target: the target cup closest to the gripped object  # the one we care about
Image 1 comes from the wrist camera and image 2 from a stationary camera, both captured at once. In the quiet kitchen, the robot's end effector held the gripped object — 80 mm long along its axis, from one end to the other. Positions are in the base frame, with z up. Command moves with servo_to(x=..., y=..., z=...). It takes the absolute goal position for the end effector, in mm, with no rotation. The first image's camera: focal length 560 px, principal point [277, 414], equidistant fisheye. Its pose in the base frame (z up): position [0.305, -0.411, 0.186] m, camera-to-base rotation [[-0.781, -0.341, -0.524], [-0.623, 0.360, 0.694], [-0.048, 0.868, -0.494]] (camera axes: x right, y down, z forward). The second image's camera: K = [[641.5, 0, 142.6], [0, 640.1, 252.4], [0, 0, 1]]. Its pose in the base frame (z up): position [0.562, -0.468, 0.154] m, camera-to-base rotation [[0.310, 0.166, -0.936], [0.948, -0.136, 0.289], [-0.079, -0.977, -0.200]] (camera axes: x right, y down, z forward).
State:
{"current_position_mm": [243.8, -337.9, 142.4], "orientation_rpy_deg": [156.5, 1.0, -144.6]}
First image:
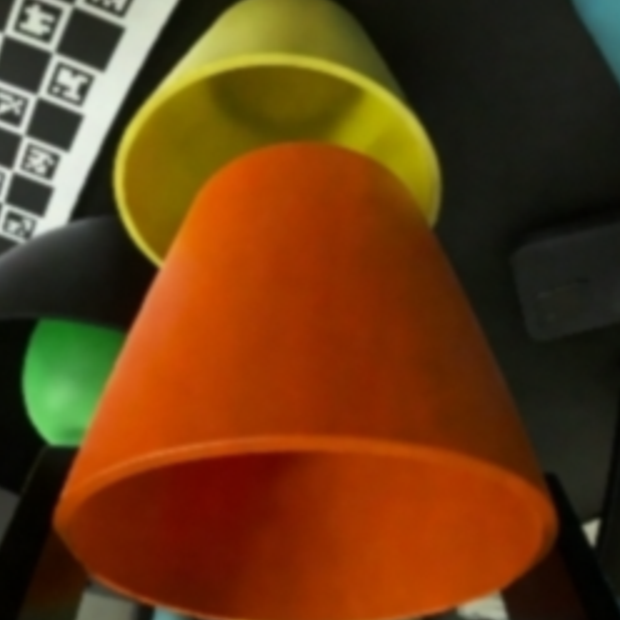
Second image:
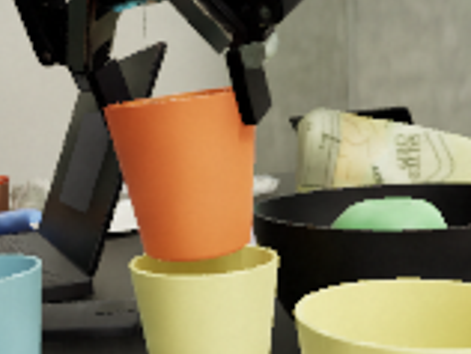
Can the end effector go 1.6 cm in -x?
servo_to(x=227.8, y=-337.9, z=142.4)
